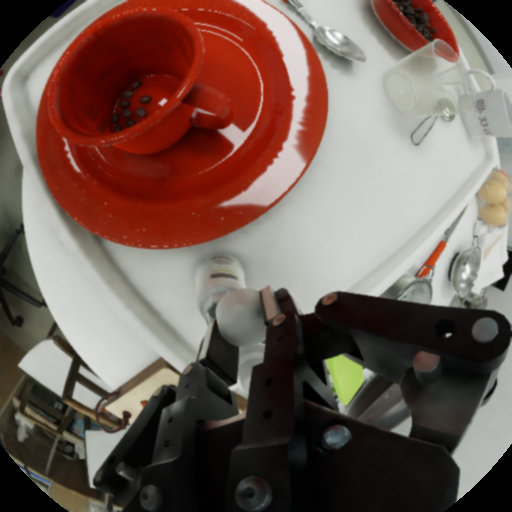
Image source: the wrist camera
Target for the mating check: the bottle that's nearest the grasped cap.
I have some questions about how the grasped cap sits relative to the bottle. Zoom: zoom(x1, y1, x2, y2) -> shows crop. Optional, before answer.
zoom(180, 250, 290, 360)
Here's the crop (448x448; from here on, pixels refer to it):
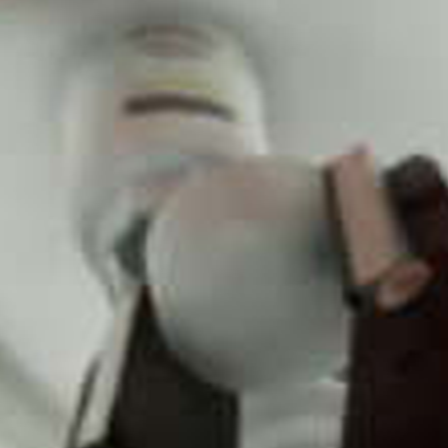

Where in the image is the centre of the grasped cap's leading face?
(260, 254)

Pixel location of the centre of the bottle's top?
(181, 271)

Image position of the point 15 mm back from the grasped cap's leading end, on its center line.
(272, 323)

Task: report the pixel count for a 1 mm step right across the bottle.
6.4

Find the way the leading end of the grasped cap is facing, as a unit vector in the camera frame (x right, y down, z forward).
[-0.15, -0.38, 0.91]

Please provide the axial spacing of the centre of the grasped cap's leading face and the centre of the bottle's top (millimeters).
11 mm

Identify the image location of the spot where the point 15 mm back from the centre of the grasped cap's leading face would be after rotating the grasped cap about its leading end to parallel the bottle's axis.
(278, 315)

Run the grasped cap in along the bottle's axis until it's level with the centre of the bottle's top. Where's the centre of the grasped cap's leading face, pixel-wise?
(249, 216)

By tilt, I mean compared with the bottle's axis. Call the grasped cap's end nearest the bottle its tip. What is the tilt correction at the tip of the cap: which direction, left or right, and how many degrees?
Left, 3°

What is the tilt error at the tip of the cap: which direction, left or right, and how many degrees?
Right, 3°

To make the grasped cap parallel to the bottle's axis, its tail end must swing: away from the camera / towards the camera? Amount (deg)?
towards, 4°

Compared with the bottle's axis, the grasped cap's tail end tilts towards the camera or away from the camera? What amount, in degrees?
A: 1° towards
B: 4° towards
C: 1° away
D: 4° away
D

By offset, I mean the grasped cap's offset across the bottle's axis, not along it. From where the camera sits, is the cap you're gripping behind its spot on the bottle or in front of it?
In front

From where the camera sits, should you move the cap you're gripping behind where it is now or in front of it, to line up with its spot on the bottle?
Behind

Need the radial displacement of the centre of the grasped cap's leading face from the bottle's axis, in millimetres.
14 mm
